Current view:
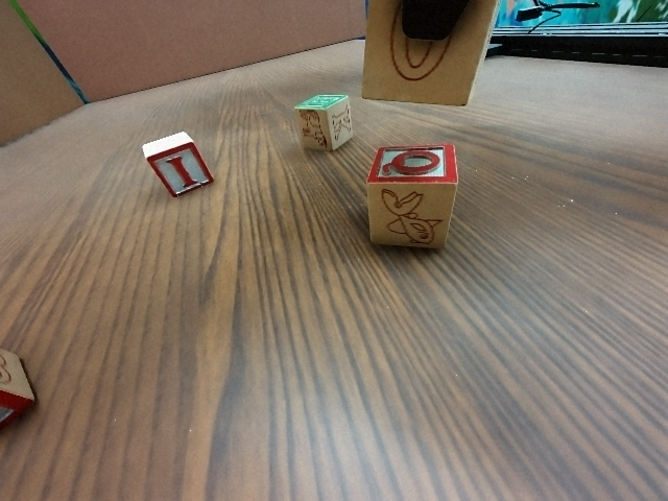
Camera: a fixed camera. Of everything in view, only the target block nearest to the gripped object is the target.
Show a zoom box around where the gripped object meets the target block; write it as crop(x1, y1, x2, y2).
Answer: crop(300, 10, 540, 250)
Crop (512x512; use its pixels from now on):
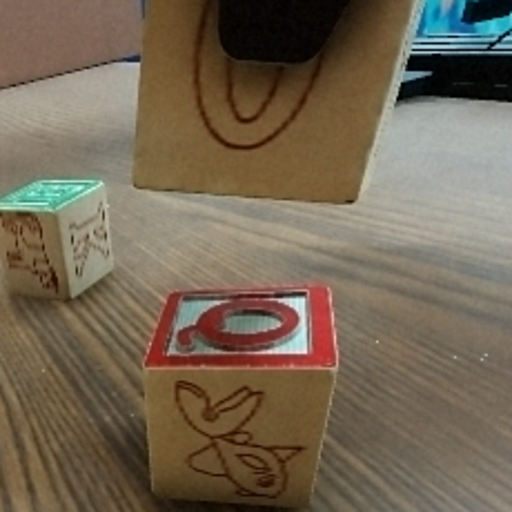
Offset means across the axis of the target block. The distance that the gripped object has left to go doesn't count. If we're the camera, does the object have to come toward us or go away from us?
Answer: toward us
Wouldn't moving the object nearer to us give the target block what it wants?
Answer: Yes
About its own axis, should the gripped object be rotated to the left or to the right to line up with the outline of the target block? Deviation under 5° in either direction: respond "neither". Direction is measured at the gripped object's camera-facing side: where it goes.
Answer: Right
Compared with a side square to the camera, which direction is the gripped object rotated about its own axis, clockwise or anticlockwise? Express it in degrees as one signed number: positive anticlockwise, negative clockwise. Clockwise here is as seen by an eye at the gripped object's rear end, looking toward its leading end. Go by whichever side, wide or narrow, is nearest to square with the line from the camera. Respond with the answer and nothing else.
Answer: -10.9
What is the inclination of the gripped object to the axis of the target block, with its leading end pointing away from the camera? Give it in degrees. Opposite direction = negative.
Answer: -10.7
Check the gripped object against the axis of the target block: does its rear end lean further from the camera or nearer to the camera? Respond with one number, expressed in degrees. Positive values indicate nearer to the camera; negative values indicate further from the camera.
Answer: -10.7
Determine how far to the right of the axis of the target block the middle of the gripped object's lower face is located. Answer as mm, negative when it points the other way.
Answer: 1
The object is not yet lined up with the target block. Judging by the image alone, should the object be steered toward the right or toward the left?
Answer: Toward the left
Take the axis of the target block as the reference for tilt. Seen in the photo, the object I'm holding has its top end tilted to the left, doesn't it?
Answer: No
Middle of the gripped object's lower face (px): (256, 189)
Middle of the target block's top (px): (240, 322)
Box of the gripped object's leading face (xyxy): [127, 178, 369, 206]
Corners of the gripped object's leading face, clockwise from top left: (127, 189), (190, 178), (369, 189), (355, 206)
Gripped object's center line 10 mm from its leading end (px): (272, 106)
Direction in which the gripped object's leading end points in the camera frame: [-0.03, 0.81, 0.58]
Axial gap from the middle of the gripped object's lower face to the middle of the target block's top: 20 mm
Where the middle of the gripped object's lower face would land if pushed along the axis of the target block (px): (247, 315)
